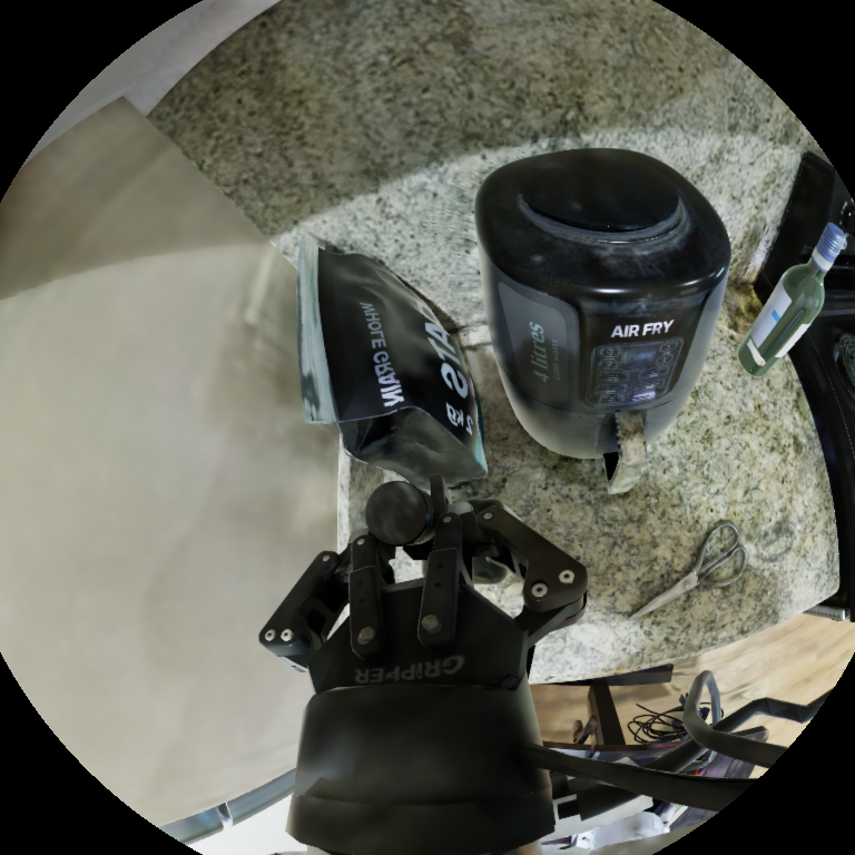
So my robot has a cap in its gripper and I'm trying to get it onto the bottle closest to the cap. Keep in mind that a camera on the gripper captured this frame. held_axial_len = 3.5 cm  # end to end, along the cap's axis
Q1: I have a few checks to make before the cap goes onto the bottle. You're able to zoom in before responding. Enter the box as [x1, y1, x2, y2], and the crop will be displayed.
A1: [360, 440, 500, 580]
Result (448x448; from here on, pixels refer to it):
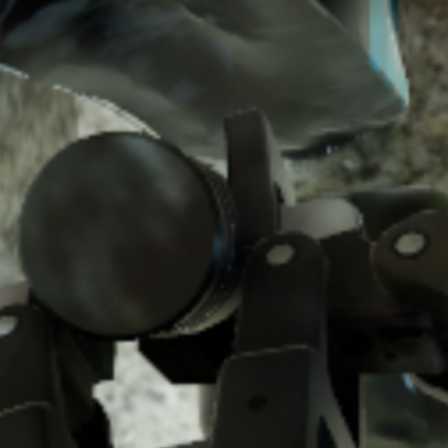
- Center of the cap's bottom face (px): (173, 246)
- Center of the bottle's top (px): (194, 322)
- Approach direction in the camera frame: [0.36, 0.33, 0.87]
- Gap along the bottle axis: 16 mm
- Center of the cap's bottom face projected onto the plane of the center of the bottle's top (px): (207, 254)
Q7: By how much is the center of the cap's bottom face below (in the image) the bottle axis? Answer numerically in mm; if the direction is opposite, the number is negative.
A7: -13
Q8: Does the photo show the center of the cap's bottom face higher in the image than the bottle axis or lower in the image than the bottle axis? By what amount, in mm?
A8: 13 mm higher
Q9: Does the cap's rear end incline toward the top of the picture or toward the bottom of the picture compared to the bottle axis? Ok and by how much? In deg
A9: 1° down
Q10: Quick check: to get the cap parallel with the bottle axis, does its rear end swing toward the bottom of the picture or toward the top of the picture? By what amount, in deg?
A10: 1° up
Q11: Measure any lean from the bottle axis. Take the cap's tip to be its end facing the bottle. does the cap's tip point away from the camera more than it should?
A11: yes
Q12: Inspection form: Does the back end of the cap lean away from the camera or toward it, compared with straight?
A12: The back end leans 10° toward the camera.
